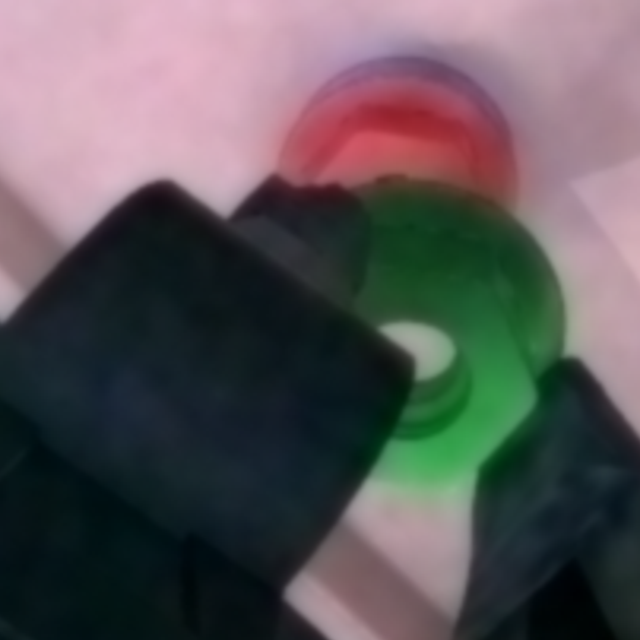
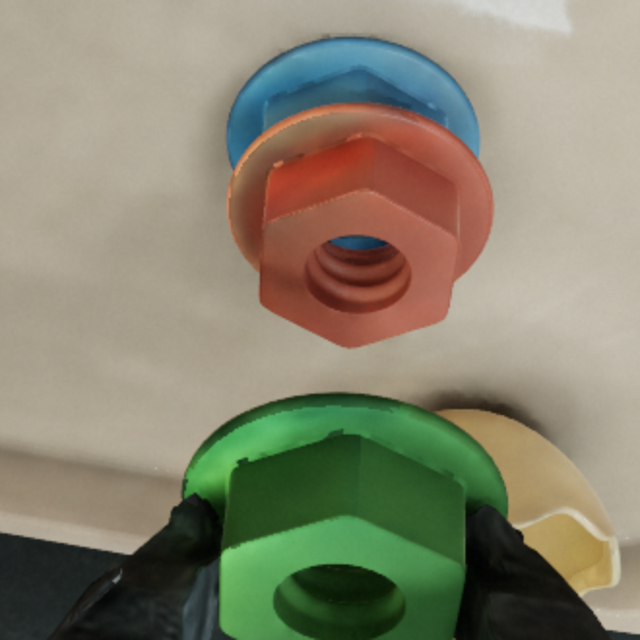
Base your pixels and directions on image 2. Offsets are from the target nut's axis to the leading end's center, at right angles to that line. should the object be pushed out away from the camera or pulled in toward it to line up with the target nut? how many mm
pulled in toward the camera, 2.1 mm

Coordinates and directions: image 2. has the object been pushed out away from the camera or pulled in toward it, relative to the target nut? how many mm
pushed out away from the camera, 2.1 mm

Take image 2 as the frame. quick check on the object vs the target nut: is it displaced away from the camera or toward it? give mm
away from the camera, 2.1 mm
